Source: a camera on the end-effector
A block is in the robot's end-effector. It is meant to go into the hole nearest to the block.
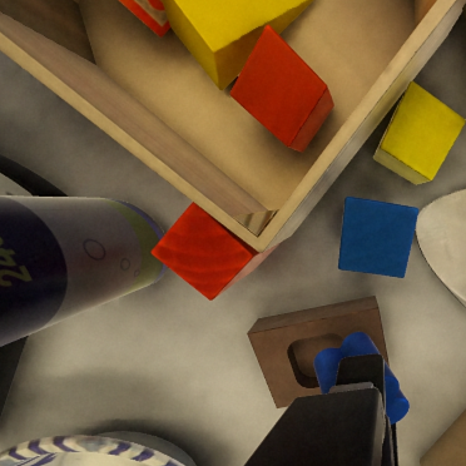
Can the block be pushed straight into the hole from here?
No. Tilt the block's rear end 17 deg left and 4 deg closer to the camera, pivoting on its leading end. Turn it 13 deg clockwise, as seen from its rear end. Shift the block 17.3 mm left and 7.5 mm farther from the camera. Then push it straight in.
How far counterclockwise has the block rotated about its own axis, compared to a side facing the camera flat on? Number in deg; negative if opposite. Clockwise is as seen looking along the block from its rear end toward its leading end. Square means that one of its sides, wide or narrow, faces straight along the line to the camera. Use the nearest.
3
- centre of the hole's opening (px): [320, 362]
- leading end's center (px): [348, 362]
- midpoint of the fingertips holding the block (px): [367, 386]
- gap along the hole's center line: 11.2 mm
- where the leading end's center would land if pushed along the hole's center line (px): [348, 353]
